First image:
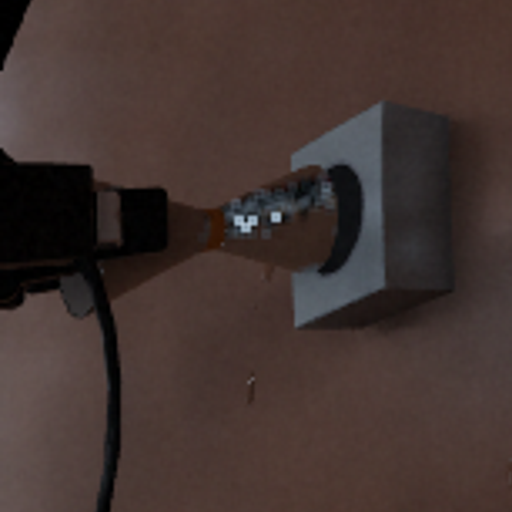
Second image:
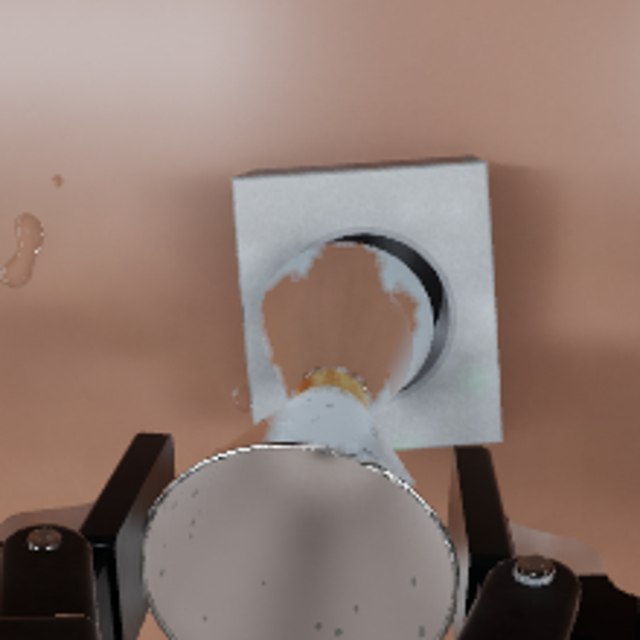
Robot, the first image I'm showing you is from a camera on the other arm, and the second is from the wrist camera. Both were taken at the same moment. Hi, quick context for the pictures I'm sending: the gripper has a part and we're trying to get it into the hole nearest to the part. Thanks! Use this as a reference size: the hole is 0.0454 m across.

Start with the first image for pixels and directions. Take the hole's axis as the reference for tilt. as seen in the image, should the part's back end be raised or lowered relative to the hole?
it should be raised.

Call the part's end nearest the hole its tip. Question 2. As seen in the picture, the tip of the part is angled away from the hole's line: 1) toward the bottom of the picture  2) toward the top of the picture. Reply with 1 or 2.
2

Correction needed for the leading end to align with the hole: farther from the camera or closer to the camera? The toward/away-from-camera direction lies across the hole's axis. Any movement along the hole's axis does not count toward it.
Closer

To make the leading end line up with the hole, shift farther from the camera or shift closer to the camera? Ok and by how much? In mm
4 mm closer
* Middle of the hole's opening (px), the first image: (331, 219)
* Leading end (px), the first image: (309, 219)
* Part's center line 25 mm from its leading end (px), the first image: (263, 223)
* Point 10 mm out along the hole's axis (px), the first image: (314, 217)
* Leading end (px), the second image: (346, 325)
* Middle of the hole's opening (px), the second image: (364, 318)
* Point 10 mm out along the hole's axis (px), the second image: (363, 325)
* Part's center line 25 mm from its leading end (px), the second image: (339, 361)
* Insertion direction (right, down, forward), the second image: [0.00, 0.01, 1.00]
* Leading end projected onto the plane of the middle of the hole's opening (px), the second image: (348, 317)
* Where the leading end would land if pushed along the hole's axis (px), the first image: (326, 221)

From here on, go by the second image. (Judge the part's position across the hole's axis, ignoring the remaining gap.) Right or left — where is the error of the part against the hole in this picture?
Left

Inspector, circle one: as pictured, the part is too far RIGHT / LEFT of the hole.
Left
